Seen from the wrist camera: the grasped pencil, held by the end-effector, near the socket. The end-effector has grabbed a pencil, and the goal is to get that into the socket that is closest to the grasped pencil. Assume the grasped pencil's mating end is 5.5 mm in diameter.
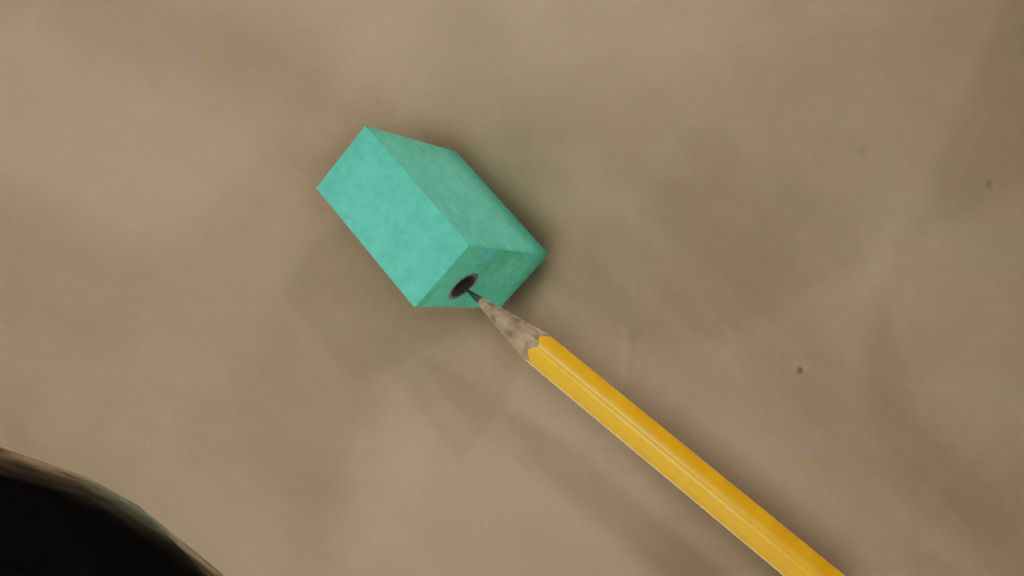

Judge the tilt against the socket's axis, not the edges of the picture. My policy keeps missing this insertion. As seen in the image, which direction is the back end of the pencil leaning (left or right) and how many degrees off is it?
Right, 9 degrees
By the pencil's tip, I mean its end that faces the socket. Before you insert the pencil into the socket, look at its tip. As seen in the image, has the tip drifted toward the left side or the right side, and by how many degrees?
The left side, 9 degrees
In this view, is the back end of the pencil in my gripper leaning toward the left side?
No
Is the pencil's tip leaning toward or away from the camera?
It's leaning away from the camera.
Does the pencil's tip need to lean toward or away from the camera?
It needs to lean toward the camera.
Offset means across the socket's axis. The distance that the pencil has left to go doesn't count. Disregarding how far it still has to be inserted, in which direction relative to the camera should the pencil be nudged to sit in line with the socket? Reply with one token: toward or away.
away
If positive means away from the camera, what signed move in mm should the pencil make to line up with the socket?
+1.9 mm
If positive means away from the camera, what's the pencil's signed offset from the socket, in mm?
-1.9 mm
